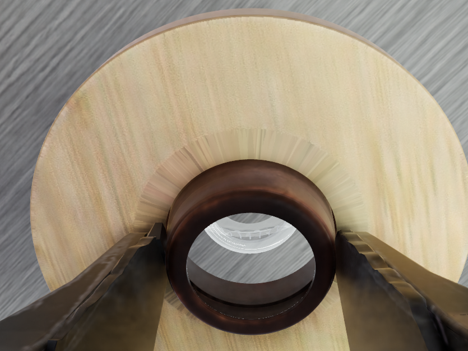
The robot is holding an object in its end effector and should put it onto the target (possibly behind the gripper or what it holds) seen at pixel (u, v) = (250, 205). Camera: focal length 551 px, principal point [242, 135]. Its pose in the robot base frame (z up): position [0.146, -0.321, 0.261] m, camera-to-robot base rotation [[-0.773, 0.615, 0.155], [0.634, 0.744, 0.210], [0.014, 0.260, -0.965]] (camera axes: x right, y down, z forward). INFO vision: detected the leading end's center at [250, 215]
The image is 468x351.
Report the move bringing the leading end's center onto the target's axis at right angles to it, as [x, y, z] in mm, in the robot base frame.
[0.0, 0.4, 0.0]
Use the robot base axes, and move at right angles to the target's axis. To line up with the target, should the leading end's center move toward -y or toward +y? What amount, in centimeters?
0.0 cm
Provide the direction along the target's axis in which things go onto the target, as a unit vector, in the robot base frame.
[0.00, 0.00, -1.00]
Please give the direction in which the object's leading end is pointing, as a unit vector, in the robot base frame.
[-0.08, -0.06, -0.99]
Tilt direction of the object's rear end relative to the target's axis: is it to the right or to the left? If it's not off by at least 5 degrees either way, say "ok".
ok
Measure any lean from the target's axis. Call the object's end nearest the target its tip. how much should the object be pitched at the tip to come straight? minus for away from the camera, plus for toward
-6°
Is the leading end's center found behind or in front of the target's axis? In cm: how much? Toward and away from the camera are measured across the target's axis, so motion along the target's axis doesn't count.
0.0 cm
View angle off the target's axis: 22 degrees
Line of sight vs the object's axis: 29 degrees
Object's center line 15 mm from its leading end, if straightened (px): [252, 238]
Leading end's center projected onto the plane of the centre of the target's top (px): [249, 204]
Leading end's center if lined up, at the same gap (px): [251, 216]
